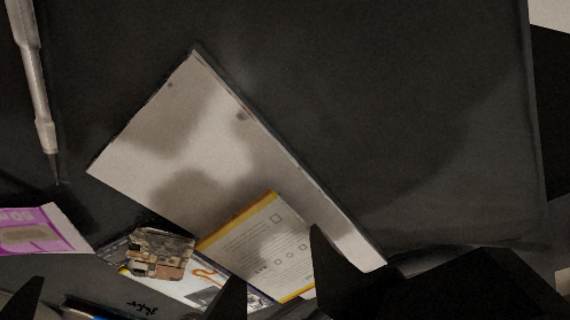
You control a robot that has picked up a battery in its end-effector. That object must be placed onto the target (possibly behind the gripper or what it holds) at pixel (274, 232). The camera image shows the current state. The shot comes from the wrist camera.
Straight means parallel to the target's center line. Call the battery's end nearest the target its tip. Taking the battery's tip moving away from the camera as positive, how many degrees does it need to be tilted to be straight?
-7°

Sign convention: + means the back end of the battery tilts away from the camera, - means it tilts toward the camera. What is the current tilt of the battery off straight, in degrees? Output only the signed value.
-7

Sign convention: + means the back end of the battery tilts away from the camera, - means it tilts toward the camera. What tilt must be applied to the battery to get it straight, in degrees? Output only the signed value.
+7
